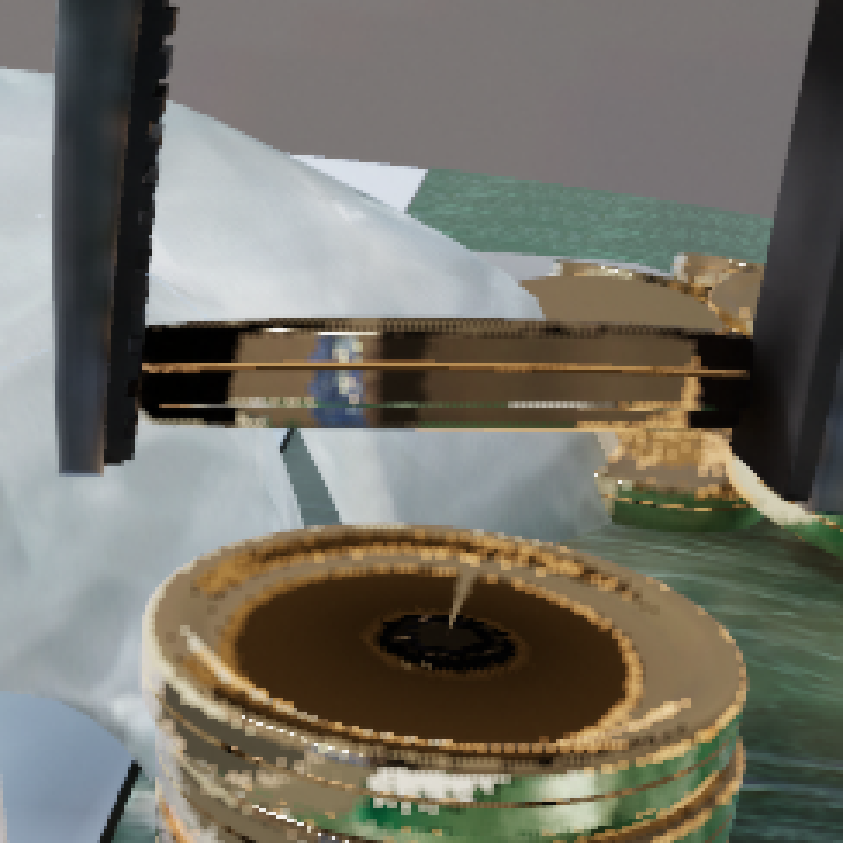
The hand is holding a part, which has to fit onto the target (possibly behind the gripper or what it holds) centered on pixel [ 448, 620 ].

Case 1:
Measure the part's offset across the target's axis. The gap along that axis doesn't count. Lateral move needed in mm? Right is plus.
4 mm
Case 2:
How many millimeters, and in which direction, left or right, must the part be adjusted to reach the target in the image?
4 mm, right
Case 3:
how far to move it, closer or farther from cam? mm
closer, 6 mm
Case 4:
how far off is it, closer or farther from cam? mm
farther, 6 mm
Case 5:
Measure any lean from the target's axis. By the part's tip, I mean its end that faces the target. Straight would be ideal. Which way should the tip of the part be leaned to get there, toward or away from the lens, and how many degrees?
Away from the lens, 13°
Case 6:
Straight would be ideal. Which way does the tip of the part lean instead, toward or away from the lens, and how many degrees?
Toward the lens, 13°
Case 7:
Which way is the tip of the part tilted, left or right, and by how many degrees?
Right, 6 degrees
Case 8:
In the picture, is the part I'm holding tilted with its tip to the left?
No
